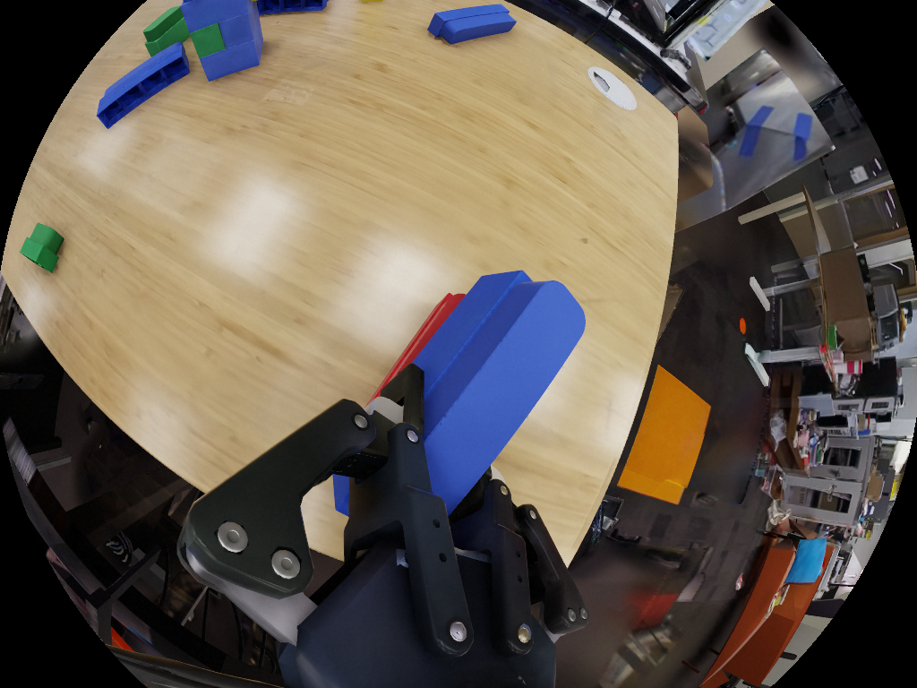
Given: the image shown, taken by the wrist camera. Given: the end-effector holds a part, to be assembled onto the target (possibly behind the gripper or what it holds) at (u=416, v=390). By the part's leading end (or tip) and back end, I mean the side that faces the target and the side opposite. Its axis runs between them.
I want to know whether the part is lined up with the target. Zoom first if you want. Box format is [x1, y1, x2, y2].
[130, 160, 520, 550]
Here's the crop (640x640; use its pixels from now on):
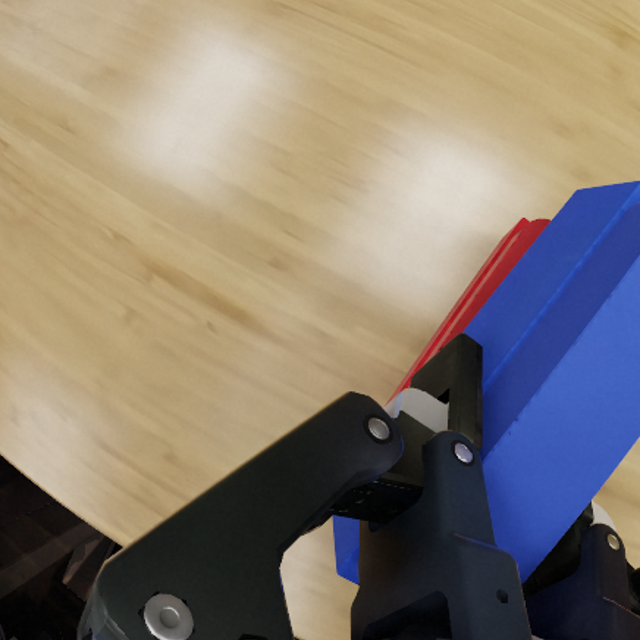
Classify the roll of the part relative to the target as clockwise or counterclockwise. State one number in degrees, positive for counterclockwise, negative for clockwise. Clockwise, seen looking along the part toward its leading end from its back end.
-2.6
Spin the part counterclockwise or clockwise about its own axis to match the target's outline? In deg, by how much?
2.6 degrees counterclockwise
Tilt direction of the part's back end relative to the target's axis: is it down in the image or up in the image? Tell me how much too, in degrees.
11.5 degrees down
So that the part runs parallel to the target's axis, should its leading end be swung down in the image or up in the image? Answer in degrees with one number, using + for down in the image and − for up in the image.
11.5
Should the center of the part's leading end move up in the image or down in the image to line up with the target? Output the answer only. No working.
down
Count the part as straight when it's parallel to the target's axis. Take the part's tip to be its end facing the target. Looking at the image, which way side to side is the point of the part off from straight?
Left
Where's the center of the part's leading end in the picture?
[489, 375]
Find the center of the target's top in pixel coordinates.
[469, 378]
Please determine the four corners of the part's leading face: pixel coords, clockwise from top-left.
[577, 187], [639, 251], [409, 548], [330, 504]
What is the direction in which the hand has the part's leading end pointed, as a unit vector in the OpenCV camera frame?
[-0.38, -0.12, 0.92]
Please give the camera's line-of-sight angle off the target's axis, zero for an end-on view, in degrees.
8.5
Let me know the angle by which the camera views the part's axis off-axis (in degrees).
22.8
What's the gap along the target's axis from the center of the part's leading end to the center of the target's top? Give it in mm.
Hard to tell when looking along the axis: probably 9 to 27 mm. A look from the side would settle it.
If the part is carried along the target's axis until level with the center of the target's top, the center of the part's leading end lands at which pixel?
[482, 373]
